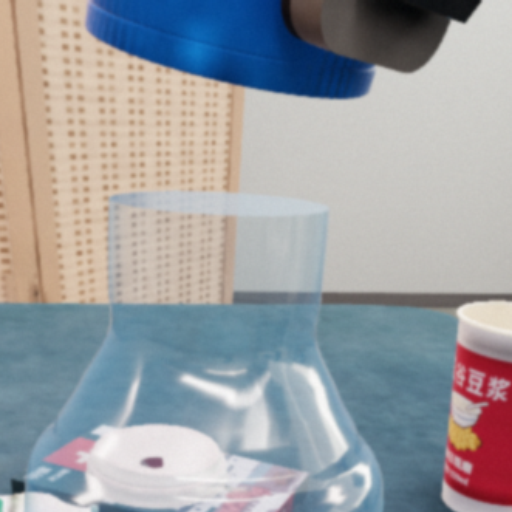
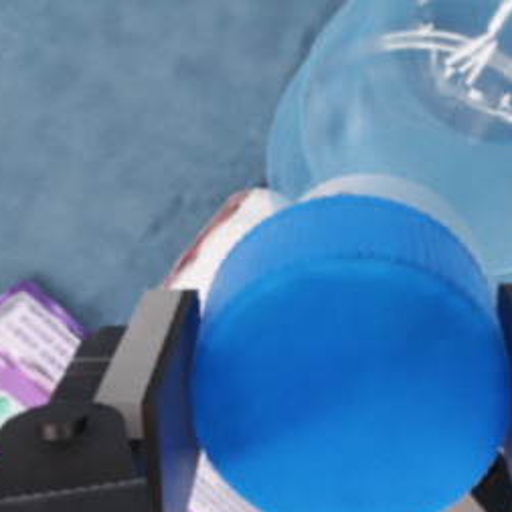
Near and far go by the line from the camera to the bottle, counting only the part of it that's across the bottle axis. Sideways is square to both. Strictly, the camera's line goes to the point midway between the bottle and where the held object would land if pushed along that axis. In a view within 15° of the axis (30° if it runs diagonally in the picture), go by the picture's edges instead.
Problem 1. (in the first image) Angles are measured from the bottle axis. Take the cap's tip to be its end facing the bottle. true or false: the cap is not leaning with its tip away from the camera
false

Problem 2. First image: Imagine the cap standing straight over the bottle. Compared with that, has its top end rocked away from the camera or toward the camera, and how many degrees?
Toward the camera, 11 degrees.

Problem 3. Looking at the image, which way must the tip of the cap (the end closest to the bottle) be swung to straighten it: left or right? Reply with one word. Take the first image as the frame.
right
